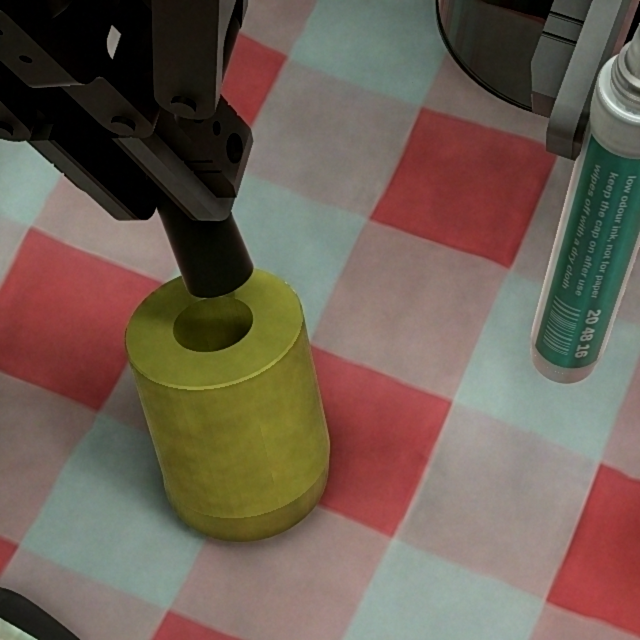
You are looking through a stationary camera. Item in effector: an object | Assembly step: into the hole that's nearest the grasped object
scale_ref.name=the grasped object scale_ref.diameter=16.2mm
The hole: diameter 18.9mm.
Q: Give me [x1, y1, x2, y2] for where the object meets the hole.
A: [170, 180, 360, 370]
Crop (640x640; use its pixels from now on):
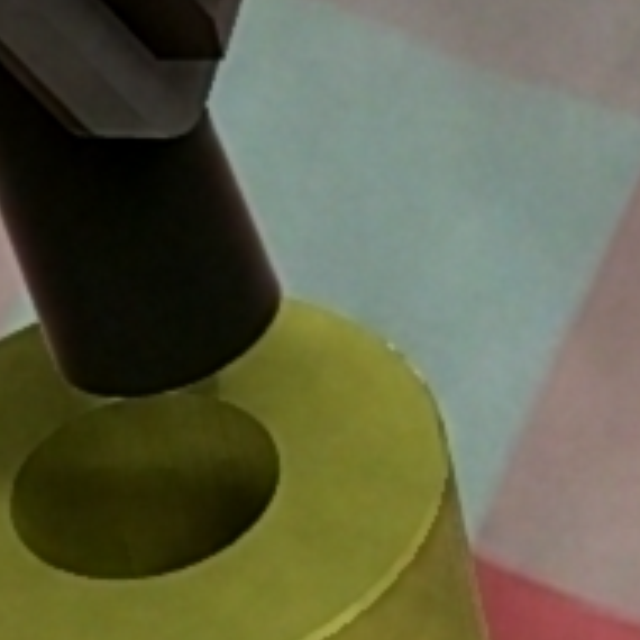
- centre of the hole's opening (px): (144, 485)
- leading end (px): (169, 328)
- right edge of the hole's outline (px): (278, 452)
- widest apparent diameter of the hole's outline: 276 px
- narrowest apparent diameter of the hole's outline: 179 px
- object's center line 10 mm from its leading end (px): (122, 209)
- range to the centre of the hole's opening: 43.6 cm
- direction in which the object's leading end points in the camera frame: [0.29, 0.79, 0.55]
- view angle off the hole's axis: 49 degrees
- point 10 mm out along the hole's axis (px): (117, 377)
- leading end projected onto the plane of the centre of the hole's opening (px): (203, 467)

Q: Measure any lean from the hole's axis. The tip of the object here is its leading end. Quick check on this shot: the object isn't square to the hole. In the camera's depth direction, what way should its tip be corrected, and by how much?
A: Away from the camera, 8°

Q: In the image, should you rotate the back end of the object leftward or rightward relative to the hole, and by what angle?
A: Rightward, 7°
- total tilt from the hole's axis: 11 degrees
